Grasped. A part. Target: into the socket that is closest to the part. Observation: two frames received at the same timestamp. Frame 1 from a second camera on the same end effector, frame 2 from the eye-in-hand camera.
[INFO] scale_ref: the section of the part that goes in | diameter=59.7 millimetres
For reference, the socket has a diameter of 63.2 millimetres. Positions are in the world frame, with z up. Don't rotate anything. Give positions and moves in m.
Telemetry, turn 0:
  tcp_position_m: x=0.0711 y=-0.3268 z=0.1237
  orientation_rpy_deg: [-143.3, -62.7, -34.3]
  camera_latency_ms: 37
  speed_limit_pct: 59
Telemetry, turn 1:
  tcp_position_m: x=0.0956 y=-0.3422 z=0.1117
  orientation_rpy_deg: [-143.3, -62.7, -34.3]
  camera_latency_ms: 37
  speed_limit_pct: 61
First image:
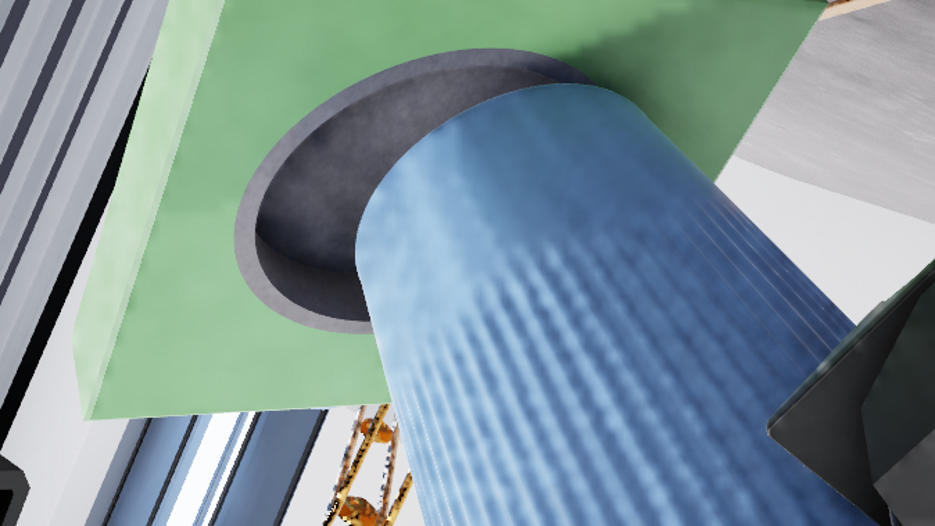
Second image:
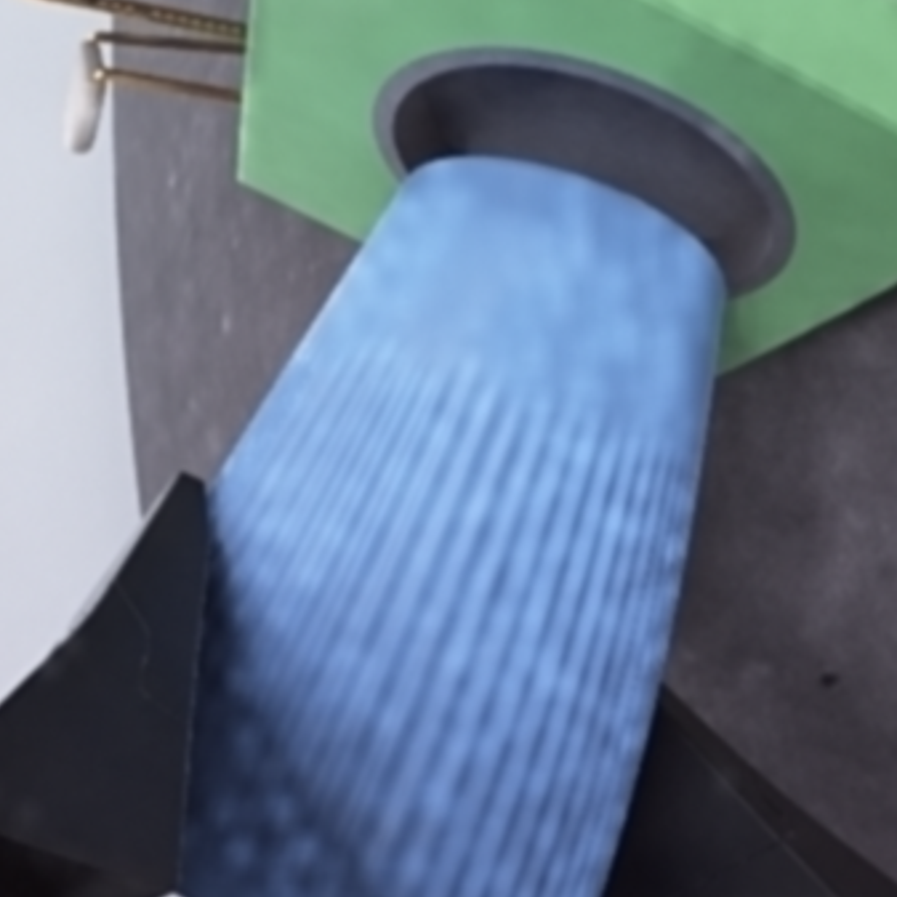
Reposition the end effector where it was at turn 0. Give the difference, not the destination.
x=-0.0245 y=0.0154 z=0.0120
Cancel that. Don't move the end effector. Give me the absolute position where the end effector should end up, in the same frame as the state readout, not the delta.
x=0.0956 y=-0.3422 z=0.1117
